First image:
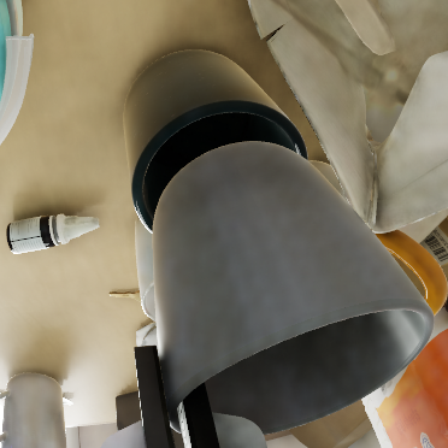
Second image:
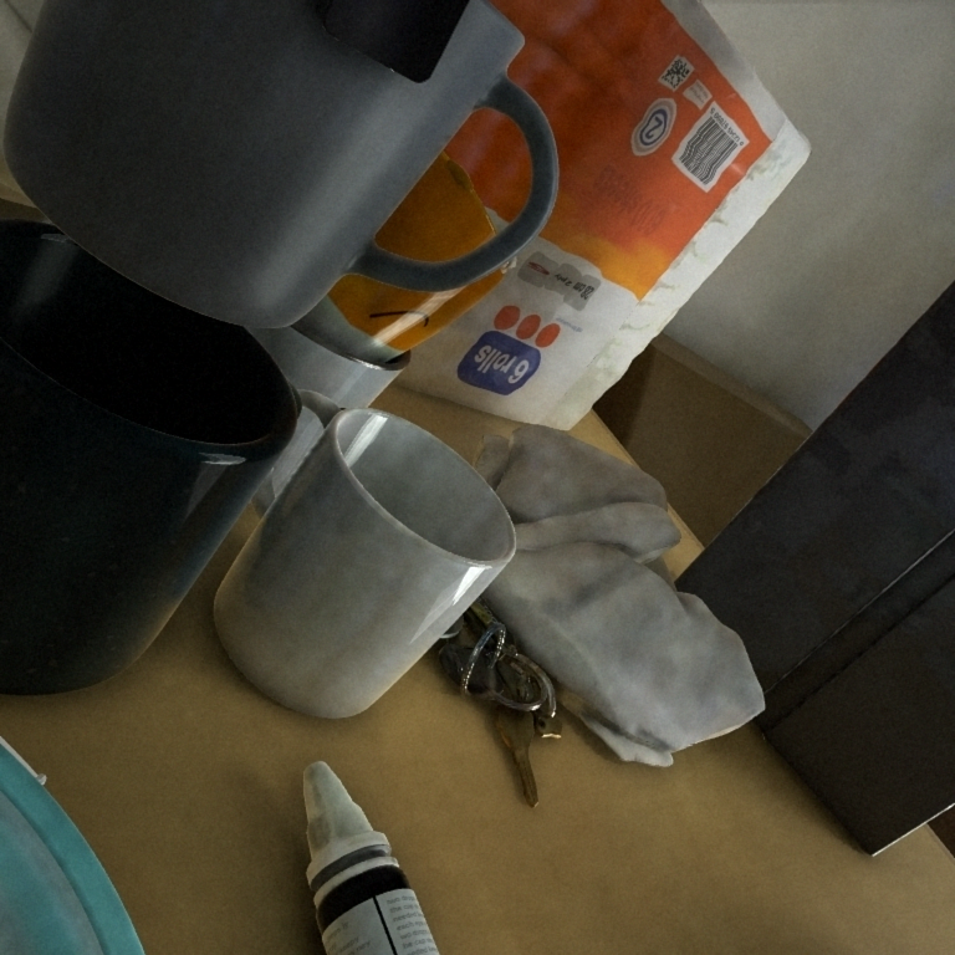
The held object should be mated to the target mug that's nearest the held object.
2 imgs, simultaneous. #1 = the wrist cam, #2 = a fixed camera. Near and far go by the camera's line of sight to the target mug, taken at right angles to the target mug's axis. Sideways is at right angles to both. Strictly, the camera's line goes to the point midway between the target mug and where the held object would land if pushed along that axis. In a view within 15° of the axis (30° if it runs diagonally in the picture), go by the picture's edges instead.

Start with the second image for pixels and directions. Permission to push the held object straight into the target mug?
Not yet. Move the held object 7 mm right and 4 mm away from the camera. Then slide it straight in.
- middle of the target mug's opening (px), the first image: (225, 188)
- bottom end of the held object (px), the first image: (239, 214)
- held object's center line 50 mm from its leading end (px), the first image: (276, 305)
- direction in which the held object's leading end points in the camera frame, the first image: [-0.18, -0.65, 0.74]
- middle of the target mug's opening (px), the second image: (141, 330)
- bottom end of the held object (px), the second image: (167, 228)
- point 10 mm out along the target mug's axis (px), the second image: (159, 300)
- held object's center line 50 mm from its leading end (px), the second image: (272, 42)
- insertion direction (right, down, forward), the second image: [-0.60, 0.71, 0.37]
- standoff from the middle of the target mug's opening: 30 mm
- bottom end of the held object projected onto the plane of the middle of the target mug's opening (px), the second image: (113, 324)
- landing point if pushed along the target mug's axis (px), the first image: (222, 176)
